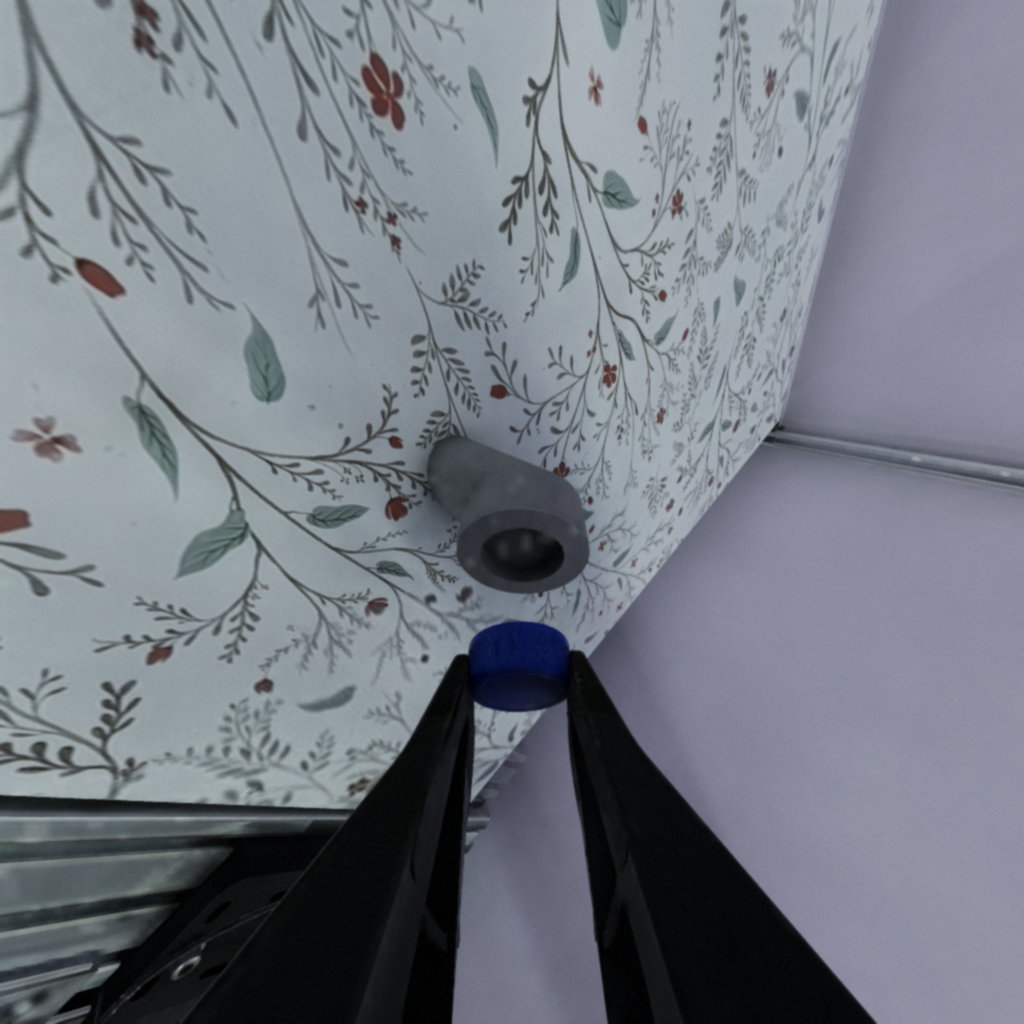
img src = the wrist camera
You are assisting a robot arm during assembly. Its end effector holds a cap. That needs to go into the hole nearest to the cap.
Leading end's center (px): (518, 649)
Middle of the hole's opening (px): (521, 557)
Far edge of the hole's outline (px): (521, 581)
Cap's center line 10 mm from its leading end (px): (519, 683)
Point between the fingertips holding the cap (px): (519, 670)
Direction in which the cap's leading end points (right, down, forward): [-0.01, -0.63, 0.78]
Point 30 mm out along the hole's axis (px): (519, 633)
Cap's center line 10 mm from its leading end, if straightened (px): (517, 685)
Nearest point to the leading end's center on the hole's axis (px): (518, 648)
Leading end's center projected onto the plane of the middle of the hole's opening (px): (521, 558)
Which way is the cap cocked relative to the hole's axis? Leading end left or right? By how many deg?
4° left
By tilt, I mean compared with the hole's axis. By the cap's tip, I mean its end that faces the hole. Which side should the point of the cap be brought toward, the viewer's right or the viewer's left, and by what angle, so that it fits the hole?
The viewer's right, 4°
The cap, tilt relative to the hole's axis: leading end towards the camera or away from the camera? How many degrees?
5° away
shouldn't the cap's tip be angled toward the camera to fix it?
yes
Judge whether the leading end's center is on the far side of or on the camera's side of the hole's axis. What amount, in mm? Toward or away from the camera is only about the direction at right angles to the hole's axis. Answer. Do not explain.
0.6 mm to the far side
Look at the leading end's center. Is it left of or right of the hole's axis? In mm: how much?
0.0 mm
